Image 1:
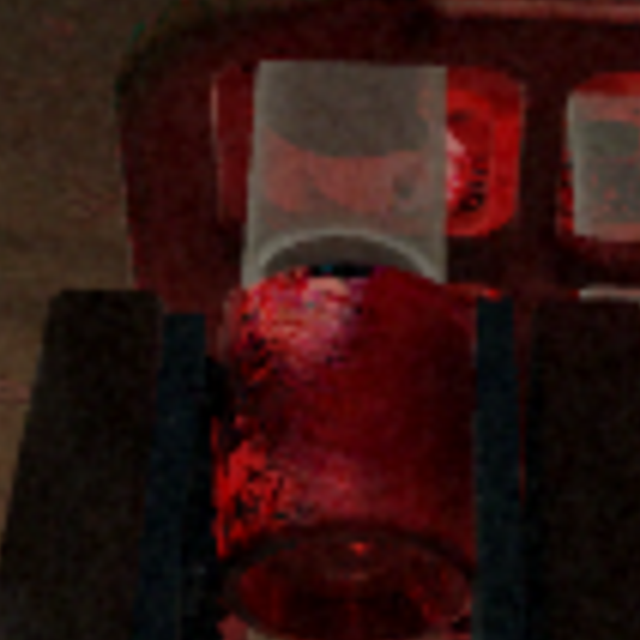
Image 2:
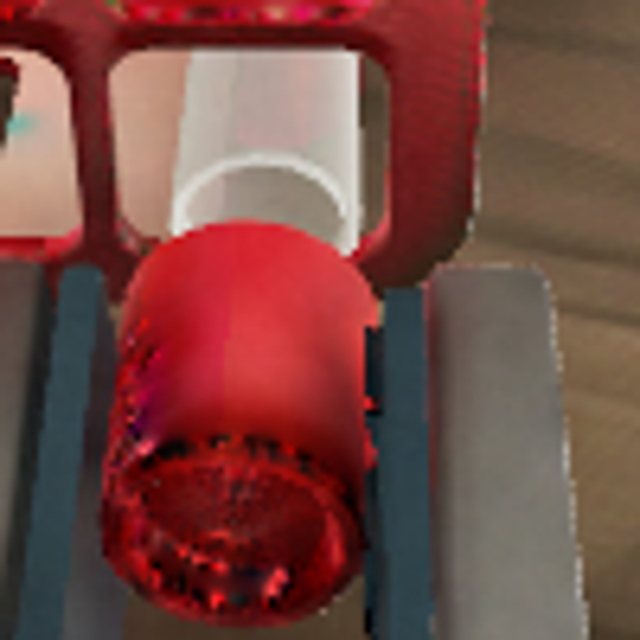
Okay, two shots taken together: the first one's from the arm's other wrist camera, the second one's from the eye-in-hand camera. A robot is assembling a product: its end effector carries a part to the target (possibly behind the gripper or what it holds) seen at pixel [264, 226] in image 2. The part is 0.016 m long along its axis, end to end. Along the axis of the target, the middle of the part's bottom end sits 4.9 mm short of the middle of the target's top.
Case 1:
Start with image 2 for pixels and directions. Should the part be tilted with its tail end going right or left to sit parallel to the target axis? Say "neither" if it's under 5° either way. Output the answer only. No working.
neither

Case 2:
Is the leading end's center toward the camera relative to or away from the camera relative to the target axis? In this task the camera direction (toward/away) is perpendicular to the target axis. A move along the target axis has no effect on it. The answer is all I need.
away

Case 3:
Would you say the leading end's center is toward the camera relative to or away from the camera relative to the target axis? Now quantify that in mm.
2.2 mm away

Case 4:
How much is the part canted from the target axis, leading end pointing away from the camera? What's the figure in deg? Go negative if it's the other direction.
1.4

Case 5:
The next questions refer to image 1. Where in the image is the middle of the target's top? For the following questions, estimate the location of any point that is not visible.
(342, 287)

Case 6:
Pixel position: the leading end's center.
(351, 335)

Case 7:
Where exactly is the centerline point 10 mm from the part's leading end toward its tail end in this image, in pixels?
(348, 490)

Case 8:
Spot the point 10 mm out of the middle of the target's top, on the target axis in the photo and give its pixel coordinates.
(336, 434)

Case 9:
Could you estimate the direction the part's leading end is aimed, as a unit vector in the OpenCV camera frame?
[-0.04, -0.86, 0.51]

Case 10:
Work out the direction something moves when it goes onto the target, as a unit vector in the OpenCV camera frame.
[-0.02, -0.85, 0.53]

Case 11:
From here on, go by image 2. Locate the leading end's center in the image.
(250, 312)

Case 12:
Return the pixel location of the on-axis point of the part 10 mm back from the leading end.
(240, 446)

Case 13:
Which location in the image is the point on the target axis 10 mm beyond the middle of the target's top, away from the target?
(258, 352)

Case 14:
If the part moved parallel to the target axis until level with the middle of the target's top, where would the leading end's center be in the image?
(254, 253)

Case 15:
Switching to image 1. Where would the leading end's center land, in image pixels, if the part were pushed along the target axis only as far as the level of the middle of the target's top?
(354, 264)
